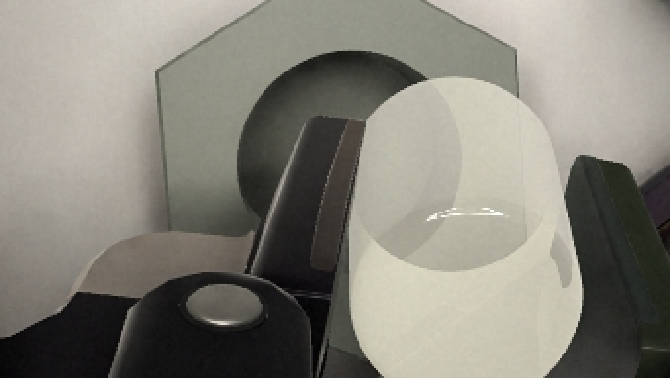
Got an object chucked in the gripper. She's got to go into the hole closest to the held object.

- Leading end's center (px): (453,177)
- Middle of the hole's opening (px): (353,162)
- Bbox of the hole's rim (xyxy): [238, 50, 461, 273]
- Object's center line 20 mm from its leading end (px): (460,240)
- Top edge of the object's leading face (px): (453,76)
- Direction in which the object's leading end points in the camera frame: [-0.10, -0.28, 0.95]
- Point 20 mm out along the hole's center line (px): (379,181)
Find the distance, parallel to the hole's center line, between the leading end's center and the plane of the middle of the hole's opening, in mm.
Can't tell exactly from nearly end-on: probably 6 to 20 mm. A side view would settle it.
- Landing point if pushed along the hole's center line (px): (431,166)
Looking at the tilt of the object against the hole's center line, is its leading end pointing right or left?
Right
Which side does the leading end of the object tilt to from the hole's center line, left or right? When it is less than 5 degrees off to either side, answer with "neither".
Right
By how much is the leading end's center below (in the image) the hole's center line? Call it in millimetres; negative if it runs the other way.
0.9
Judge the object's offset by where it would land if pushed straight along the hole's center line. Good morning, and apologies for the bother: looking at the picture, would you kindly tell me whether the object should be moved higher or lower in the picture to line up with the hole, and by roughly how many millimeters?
Higher, by 0.9 mm
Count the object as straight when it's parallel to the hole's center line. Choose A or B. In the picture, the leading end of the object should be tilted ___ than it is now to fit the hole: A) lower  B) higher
A
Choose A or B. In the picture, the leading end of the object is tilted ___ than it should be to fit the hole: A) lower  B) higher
B
